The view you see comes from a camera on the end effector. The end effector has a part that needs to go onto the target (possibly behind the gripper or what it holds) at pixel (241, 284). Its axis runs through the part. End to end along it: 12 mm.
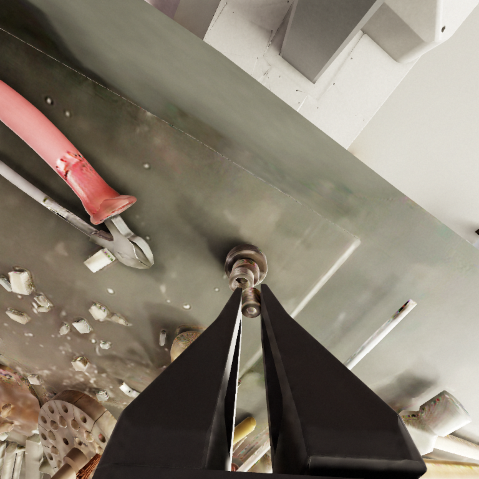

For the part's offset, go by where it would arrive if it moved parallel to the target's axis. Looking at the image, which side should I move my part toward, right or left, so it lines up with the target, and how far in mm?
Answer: Left, 6.2 mm
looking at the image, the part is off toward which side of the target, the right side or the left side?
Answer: the right side
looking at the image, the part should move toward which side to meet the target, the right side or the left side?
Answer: the left side
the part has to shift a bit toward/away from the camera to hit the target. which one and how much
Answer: away, 2.4 mm
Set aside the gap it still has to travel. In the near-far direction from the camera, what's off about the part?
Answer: It's too near the camera.
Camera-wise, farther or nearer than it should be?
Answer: Nearer
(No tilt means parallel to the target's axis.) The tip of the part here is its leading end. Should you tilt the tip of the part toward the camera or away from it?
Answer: away
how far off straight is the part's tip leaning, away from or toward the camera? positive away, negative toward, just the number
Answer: -6.8°
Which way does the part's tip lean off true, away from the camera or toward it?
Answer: Toward
